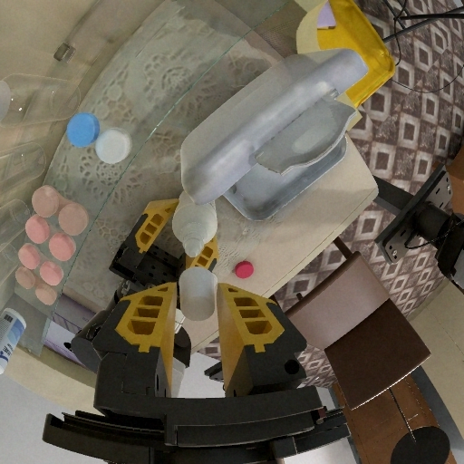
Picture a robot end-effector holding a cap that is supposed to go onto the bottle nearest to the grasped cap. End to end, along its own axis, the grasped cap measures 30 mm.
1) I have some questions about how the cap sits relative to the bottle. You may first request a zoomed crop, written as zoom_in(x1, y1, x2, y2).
zoom_in(140, 240, 240, 340)
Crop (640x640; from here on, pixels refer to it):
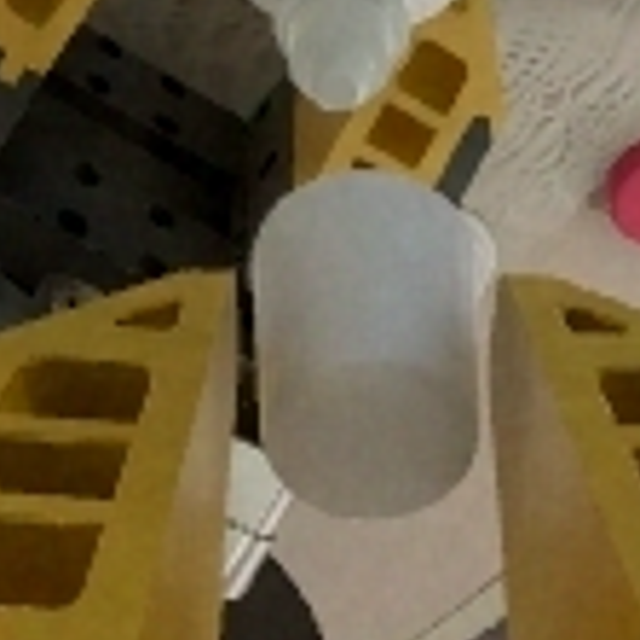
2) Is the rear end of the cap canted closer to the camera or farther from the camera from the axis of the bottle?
Closer
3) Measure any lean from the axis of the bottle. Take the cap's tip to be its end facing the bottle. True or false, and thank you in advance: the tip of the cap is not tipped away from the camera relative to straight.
False
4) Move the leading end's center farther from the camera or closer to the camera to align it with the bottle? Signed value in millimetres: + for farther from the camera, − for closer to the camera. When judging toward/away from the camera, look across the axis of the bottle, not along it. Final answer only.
-5
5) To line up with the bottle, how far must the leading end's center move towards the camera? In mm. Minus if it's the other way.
5
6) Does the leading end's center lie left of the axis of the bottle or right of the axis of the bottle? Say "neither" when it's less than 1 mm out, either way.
Right
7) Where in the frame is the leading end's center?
(365, 267)
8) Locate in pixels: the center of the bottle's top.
(337, 92)
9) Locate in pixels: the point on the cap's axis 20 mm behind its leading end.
(368, 379)
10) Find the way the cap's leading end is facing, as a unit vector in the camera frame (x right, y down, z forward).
[-0.15, -0.35, 0.92]
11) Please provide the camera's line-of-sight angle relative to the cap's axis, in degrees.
33
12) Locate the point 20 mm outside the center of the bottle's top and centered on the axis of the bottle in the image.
(334, 194)
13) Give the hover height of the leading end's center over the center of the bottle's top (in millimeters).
27
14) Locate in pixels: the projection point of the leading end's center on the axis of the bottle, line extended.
(332, 233)
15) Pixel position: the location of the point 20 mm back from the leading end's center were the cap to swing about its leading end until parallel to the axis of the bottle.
(365, 399)
